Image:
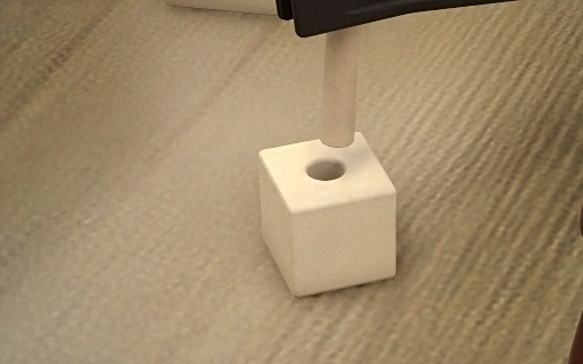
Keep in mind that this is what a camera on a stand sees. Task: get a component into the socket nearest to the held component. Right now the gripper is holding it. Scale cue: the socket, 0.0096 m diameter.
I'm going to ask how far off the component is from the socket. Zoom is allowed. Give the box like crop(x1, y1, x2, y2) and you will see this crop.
crop(240, 30, 430, 220)
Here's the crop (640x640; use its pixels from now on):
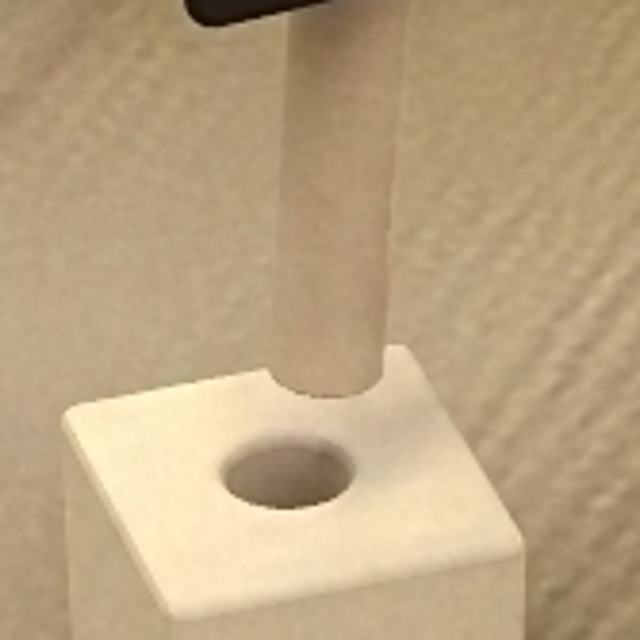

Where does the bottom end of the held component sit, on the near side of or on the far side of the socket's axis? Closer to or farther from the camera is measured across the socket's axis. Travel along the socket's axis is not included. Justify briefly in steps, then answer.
Bottom at (324, 371), socket at (287, 467)
Gap along the axis ≈ 9.8 mm
Pushed straight in, it lands at (326, 478)
Its miss has a component of 12.7 px to the near side
Scale that way ≈ 7.2 px/mm
Offset = 12.7 / 7.2 = 1.8 mm
Answer: near side

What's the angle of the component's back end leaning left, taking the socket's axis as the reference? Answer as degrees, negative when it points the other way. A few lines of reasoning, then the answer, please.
Bottom at (324, 371)
20 mm back along its center line: (341, 137)
If it were straight, that would be at (320, 142)
The difference has a component of 21.2 px right
At about 13.57 px/mm, that's 21.2 / 13.57 = 1.6 mm
Its back end leans asin(1.6 / 20) = 5° that way, so its bottom points left
Answer: -5

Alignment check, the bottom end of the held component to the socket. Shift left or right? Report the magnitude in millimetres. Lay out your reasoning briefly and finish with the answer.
Bottom at (324, 371), socket at (287, 467)
Gap along the axis ≈ 9.8 mm
Pushed straight in, it lands at (326, 478)
Its miss has a component of 38.8 px right
Scale that way ≈ 13.03 px/mm
Offset = 38.8 / 13.03 = 3.0 mm
Answer: left, 3.0 mm
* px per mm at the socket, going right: 13.0
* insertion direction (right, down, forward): [0.03, 0.83, 0.56]
